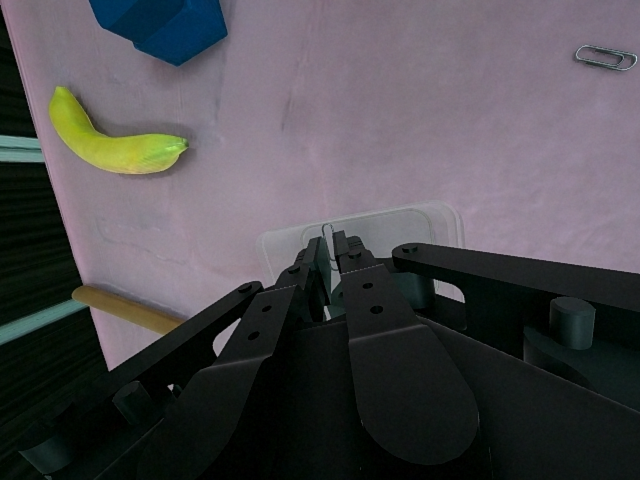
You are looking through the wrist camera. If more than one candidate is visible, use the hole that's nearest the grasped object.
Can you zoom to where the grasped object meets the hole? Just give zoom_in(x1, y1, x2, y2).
zoom_in(280, 200, 410, 330)
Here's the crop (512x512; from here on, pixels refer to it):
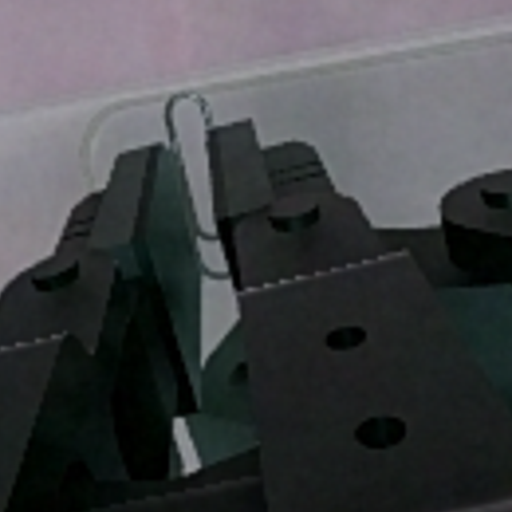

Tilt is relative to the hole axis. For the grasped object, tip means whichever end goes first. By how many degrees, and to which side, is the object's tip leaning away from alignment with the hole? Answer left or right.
4.5 degrees, left

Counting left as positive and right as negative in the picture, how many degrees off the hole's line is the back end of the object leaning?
-4.5°

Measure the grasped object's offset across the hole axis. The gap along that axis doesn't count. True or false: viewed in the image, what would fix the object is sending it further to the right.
True

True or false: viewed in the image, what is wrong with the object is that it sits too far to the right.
False

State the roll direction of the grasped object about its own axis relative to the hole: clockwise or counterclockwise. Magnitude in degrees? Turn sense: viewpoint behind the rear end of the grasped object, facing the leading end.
Hard to tell from this view: probably between 12.0° counterclockwise and 46.0° counterclockwise. A closer look or another angle would help.

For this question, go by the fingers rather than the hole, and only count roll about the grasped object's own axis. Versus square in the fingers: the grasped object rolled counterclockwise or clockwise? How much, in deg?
Can't tell exactly from this view: somewhere between 4.0° clockwise and 31.0° counterclockwise. I'd look again from closer, or from another side.

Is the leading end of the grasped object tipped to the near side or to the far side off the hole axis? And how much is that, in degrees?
12.2° to the near side
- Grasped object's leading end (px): (226, 279)
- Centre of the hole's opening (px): (272, 368)
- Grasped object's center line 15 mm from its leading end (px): (201, 180)
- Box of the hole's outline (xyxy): [228, 352, 317, 385]
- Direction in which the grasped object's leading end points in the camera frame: [0.25, 0.97, -0.01]
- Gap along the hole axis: 16.5 mm
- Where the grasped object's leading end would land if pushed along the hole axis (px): (260, 377)
